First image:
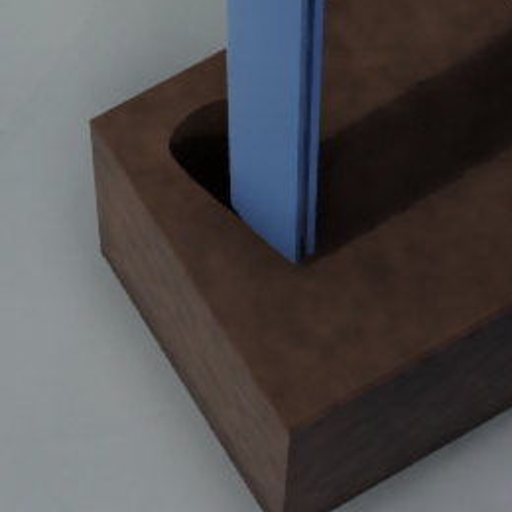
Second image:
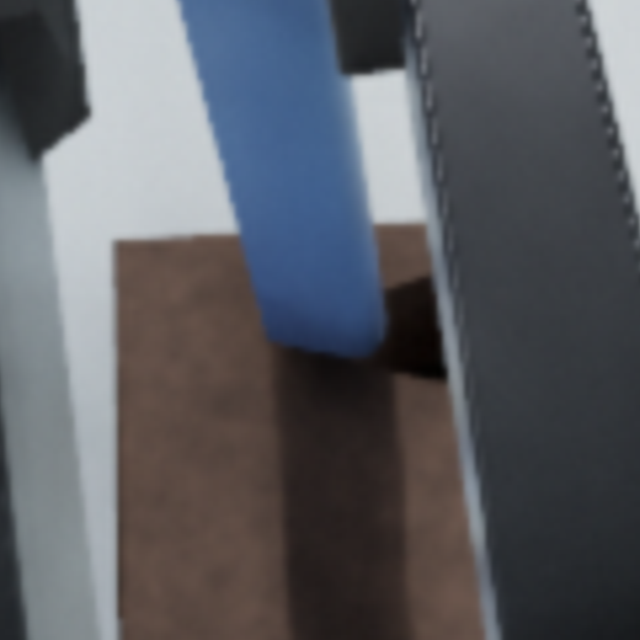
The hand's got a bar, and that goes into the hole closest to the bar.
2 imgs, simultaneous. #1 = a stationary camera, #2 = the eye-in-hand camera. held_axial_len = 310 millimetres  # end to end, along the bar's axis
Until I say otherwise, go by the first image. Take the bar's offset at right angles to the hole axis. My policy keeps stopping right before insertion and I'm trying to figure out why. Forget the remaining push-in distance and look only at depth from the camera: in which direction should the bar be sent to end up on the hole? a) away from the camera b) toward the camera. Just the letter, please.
a
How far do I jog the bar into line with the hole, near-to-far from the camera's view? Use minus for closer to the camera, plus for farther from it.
+8 mm
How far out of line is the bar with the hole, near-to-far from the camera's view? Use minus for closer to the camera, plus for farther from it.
-8 mm
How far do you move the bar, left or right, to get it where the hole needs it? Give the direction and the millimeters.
5 mm left
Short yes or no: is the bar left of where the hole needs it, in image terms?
No
